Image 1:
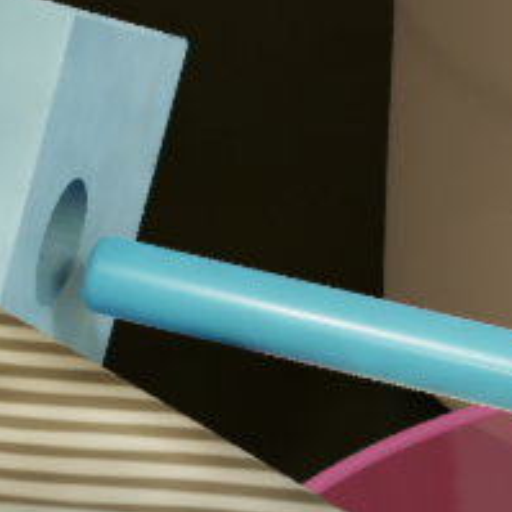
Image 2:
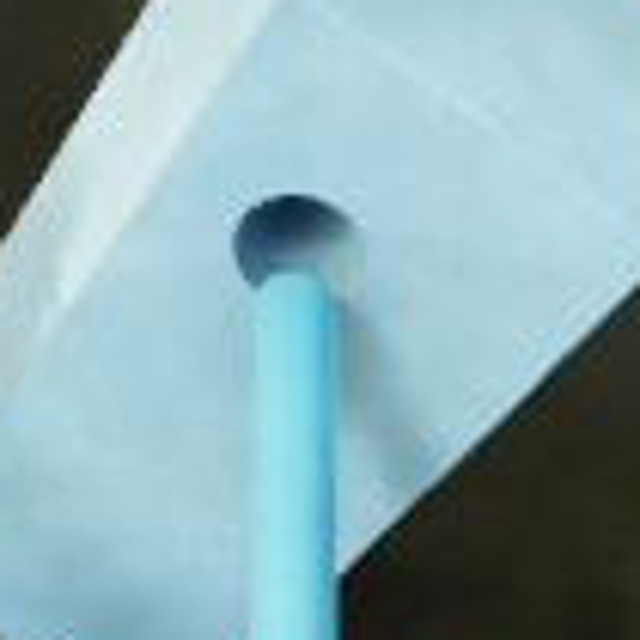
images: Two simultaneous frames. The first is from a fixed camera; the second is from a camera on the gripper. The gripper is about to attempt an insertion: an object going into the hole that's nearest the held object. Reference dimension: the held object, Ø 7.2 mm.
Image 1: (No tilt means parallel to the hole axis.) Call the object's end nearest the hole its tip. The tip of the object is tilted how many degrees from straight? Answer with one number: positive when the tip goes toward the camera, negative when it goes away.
+4°
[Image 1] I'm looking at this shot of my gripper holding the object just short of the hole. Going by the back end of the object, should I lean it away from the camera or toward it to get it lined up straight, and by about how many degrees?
Toward the camera, 4°
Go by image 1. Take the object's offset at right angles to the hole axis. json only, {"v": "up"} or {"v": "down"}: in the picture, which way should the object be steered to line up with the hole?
{"v": "up"}
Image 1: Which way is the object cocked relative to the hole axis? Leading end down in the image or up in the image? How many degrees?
Down, 3°
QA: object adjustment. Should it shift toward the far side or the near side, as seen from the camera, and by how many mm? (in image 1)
Near side, 1.2 mm
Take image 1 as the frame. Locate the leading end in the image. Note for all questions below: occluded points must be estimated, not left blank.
(89, 271)
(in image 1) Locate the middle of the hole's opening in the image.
(61, 242)
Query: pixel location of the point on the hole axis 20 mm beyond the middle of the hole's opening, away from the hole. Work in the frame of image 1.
(268, 303)
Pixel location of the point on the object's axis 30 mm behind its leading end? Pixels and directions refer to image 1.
(409, 346)
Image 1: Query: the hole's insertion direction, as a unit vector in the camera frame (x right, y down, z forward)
[-0.95, -0.27, 0.15]
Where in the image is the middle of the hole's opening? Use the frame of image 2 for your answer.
(300, 253)
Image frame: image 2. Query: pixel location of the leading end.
(296, 298)
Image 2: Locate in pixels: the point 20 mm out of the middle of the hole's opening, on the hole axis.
(278, 432)
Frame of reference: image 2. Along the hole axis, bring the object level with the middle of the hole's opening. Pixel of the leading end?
(299, 273)
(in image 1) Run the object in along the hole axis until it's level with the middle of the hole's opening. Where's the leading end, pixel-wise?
(59, 262)
